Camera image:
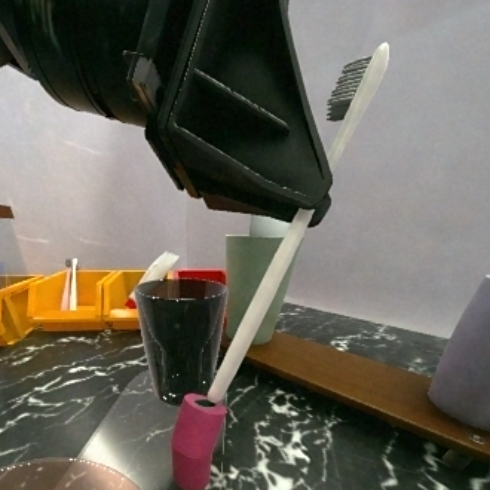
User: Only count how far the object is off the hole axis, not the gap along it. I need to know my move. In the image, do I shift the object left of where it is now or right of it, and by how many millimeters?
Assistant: Left of it, 4 mm
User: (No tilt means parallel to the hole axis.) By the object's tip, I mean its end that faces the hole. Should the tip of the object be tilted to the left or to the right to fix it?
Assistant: The tip should be tilted to the right.
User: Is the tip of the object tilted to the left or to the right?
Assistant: The tip is tilted to the left.
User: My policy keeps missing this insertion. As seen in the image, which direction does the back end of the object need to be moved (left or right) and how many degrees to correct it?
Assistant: Left, 6.8 degrees
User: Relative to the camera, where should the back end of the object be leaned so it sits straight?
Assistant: Away from the camera
